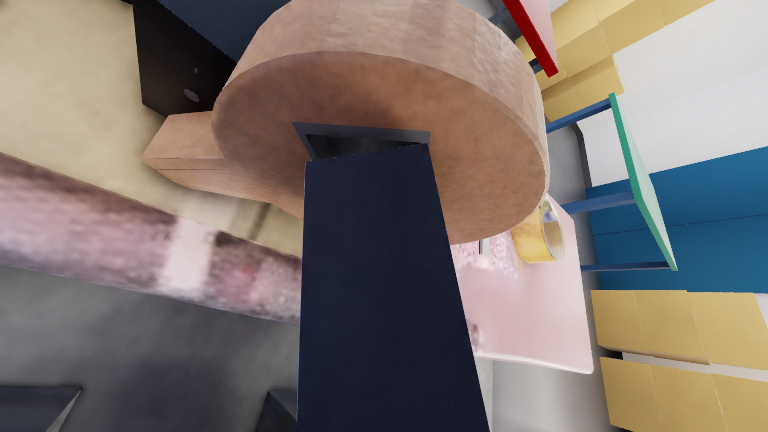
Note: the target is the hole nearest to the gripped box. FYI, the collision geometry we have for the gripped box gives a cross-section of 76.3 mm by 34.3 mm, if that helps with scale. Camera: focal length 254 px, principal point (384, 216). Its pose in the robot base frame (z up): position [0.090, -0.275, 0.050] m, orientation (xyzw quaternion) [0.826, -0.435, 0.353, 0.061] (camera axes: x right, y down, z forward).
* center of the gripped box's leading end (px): (382, 209)
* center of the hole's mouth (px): (375, 198)
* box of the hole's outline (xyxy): [304, 133, 421, 234]
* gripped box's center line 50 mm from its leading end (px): (396, 346)
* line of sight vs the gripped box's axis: 64 deg
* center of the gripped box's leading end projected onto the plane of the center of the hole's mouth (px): (385, 190)
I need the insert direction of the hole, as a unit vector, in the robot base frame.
[0.96, 0.28, 0.00]
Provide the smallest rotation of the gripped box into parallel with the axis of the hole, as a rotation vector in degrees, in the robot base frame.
[3, -10, -11]
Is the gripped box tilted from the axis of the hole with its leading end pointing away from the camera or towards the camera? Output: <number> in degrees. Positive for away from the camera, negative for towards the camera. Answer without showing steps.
2
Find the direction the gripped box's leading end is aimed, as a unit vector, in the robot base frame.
[0.87, 0.46, -0.18]
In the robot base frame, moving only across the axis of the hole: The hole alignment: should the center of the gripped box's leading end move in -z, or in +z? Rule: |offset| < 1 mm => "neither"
-z
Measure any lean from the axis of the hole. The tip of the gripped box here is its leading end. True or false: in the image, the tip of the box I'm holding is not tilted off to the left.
False
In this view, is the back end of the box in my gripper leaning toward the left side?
No
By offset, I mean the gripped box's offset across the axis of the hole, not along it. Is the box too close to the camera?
Yes.
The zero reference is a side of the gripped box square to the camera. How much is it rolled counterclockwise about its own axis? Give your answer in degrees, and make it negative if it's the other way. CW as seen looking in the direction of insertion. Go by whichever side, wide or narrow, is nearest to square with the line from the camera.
4
